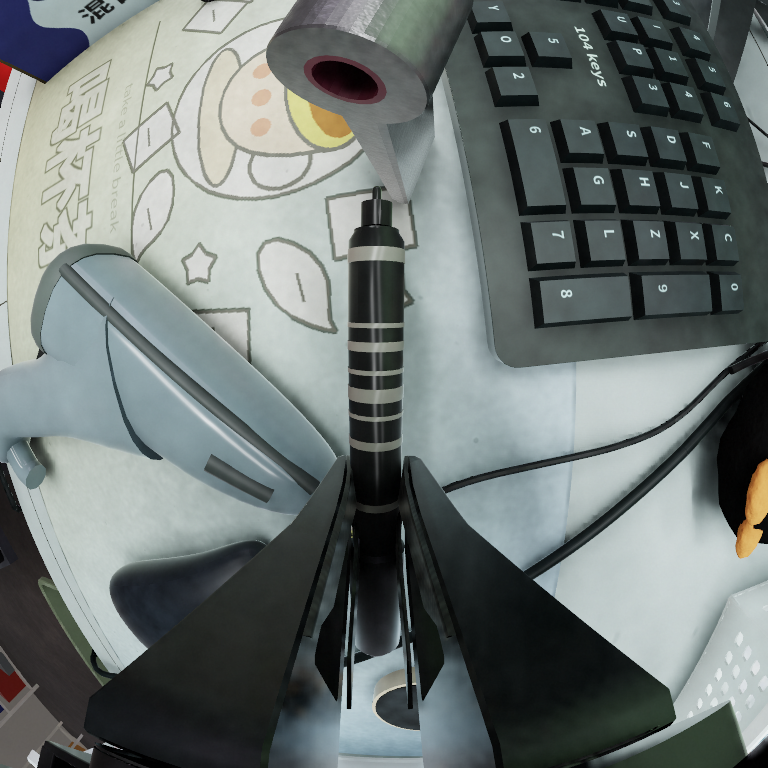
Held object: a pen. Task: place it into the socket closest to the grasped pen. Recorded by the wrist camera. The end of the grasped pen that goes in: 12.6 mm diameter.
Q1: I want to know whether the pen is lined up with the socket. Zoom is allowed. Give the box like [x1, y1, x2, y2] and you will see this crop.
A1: [230, 50, 640, 460]
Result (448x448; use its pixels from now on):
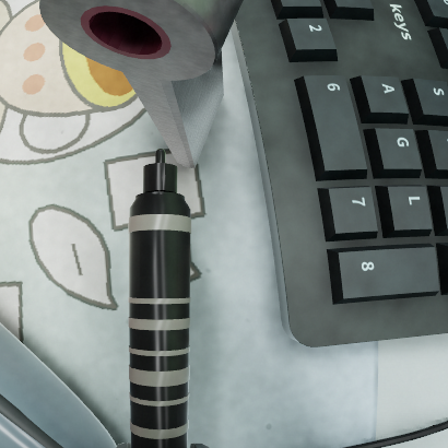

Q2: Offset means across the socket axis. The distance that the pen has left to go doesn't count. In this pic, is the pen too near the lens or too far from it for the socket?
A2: Too far

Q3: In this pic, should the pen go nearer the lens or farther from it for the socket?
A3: Nearer

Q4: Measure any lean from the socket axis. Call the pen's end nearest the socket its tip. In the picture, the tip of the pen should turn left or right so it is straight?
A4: right

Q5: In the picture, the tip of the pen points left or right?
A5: left
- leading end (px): (160, 148)
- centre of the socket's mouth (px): (125, 34)
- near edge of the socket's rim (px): (130, 15)
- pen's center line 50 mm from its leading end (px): (159, 387)
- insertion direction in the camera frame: [0.34, -0.92, -0.19]
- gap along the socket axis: 13 mm
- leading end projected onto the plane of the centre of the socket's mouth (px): (182, 96)
